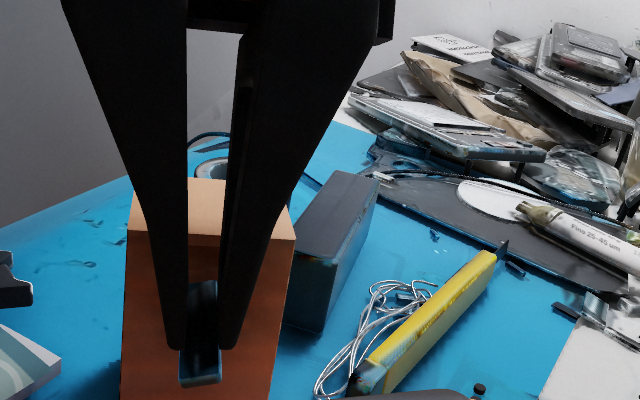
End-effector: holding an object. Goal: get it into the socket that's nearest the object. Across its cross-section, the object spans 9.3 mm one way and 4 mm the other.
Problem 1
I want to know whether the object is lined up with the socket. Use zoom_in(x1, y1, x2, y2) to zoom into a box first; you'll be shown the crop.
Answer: zoom_in(100, 200, 280, 380)
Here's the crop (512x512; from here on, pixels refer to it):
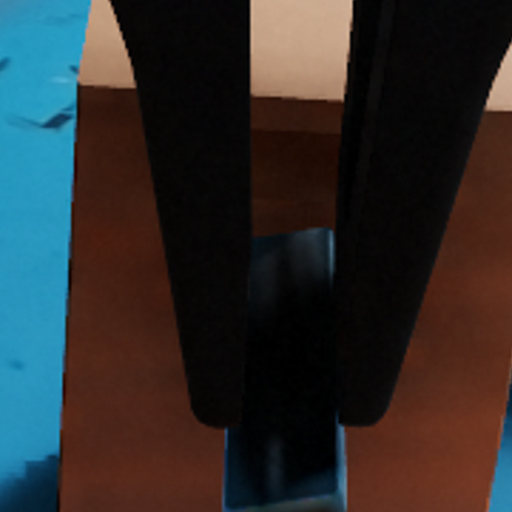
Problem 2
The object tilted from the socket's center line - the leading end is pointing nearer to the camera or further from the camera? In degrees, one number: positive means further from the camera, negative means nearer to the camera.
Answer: -13
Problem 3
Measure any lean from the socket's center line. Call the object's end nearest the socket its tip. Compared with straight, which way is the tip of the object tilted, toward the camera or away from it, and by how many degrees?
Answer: Toward the camera, 13°
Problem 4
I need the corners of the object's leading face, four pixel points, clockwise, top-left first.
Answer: (229, 235), (334, 220), (341, 251), (238, 266)
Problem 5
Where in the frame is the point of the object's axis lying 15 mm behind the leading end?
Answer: (285, 375)
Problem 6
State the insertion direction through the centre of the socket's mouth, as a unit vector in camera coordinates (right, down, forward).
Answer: [-0.18, -0.44, 0.88]
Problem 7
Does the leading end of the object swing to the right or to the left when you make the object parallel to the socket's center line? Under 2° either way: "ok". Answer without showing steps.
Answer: ok
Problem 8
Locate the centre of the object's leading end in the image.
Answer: (286, 244)
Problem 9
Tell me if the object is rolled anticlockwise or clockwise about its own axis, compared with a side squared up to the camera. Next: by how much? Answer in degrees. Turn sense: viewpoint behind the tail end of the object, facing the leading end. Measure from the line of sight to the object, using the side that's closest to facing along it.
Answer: 10° anticlockwise
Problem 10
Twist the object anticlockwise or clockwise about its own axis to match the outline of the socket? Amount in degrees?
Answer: 15° clockwise
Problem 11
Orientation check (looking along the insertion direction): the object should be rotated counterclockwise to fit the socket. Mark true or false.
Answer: False
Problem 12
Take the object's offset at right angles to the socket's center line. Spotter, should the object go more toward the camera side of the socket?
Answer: Yes
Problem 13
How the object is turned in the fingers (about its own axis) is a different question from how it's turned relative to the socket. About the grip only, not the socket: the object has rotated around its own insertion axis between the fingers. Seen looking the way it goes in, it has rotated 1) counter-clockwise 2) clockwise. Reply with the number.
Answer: 1
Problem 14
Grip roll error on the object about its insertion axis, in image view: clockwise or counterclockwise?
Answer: counterclockwise
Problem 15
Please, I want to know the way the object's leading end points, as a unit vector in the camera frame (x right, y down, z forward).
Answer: [-0.14, -0.62, 0.77]
